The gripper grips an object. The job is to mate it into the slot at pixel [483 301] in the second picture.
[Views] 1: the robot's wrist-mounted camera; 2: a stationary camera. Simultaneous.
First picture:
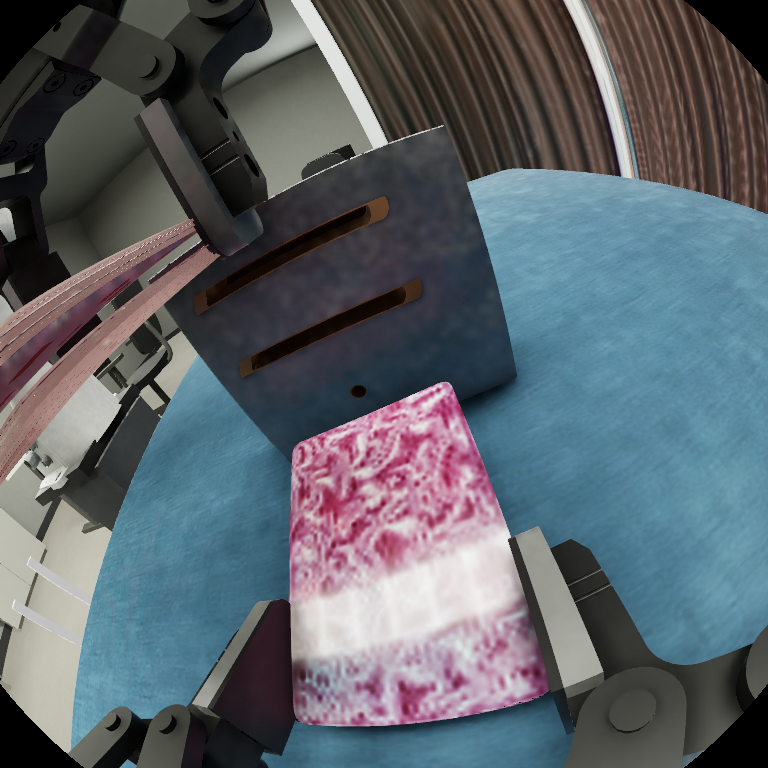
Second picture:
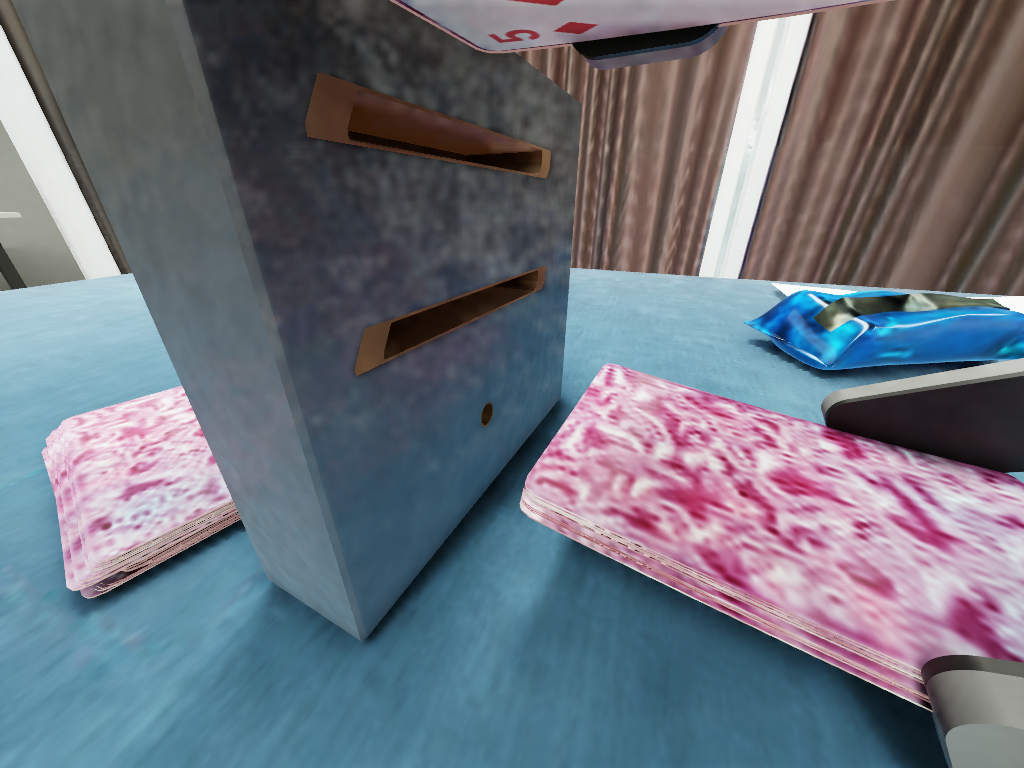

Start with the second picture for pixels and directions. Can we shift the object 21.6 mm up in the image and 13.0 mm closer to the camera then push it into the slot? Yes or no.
No. Tilt the object's rear end 5° up in the image, pivoting on its leading end. Roll it 3° clockwise, as seen from its rear end. Then make that move, and guide it straight in.
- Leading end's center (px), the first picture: [365, 418]
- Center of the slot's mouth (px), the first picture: [322, 330]
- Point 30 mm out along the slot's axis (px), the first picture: [317, 380]
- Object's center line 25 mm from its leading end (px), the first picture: [373, 483]
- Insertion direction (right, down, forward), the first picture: [-0.11, -0.57, 0.81]
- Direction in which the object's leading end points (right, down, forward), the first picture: [-0.13, -0.65, 0.75]
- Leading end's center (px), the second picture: [570, 415]
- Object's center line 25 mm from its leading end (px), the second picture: [683, 454]
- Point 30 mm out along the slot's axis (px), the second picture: [621, 319]
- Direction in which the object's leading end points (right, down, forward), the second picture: [-0.88, -0.29, 0.38]
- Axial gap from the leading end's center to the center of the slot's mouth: 21.1 mm
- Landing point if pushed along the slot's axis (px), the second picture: [492, 396]
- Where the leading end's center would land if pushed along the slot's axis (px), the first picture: [361, 381]
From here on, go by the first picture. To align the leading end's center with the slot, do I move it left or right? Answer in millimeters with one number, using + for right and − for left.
-13.5
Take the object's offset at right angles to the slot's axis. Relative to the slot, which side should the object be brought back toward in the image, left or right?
Left
